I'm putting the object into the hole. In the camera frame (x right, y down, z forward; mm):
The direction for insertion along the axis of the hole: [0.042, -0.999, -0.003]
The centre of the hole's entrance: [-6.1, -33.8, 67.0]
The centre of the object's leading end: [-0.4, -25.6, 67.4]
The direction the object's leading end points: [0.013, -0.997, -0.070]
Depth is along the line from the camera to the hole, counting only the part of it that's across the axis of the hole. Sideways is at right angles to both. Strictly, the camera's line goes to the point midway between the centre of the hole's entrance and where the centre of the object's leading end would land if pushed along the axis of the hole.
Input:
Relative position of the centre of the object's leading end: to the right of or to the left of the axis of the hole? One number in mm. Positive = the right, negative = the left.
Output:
6.1
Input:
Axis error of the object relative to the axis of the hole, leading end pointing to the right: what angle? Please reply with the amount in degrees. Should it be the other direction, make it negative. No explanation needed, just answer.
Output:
-1.9
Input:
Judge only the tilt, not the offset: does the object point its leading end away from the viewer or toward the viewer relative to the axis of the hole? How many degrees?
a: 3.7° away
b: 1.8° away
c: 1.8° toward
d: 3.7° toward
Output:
d
